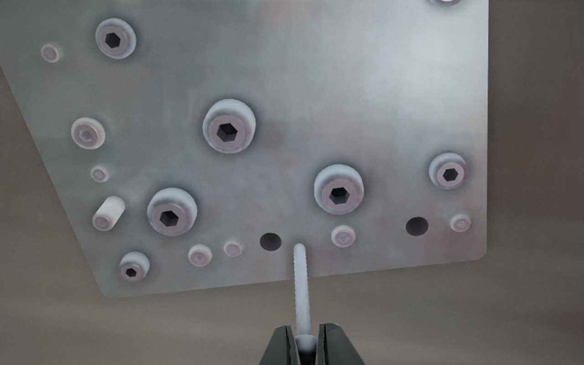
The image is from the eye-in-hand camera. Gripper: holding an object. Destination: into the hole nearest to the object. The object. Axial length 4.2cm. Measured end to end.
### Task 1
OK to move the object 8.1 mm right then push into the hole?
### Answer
Not yet. That move goes the wrong way. Tilt the object's back end 3° left, pivoting on its leading end. Shift the object 8.1 mm left. Then push it straight in.

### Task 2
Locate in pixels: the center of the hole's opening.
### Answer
(270, 241)

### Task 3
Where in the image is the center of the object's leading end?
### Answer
(299, 247)

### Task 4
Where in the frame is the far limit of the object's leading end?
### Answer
(298, 252)

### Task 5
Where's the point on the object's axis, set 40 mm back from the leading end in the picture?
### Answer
(305, 357)

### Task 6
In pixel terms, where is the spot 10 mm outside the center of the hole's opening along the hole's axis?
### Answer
(267, 263)

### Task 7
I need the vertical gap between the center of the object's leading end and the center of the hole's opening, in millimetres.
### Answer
2.0 mm

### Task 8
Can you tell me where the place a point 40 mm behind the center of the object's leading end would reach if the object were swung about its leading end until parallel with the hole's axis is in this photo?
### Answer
(294, 360)

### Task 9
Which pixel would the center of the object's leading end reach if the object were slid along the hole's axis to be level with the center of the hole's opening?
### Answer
(299, 243)

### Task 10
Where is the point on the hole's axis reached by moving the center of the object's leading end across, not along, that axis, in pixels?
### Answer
(270, 246)
